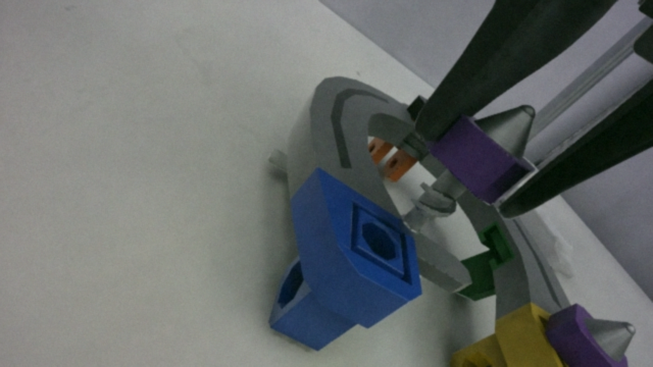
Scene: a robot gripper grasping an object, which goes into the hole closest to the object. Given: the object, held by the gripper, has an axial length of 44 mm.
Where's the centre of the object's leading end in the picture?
(404, 229)
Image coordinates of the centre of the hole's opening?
(380, 239)
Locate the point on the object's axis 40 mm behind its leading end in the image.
(517, 121)
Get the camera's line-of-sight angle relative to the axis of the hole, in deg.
59°
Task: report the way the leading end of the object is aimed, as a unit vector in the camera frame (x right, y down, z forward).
[-0.55, 0.70, 0.46]
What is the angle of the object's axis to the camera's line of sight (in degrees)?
66°
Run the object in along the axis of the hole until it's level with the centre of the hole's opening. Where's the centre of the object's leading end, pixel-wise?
(396, 236)
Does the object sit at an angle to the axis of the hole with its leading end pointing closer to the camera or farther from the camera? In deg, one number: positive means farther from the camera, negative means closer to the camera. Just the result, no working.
-2
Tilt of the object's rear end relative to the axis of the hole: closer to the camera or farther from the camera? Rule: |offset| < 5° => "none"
none
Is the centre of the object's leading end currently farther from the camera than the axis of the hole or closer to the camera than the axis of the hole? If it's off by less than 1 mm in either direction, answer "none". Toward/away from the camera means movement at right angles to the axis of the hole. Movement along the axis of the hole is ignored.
farther
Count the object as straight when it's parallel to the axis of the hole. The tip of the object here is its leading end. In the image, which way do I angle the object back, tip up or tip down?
Tip up
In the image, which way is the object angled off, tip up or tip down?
Tip down
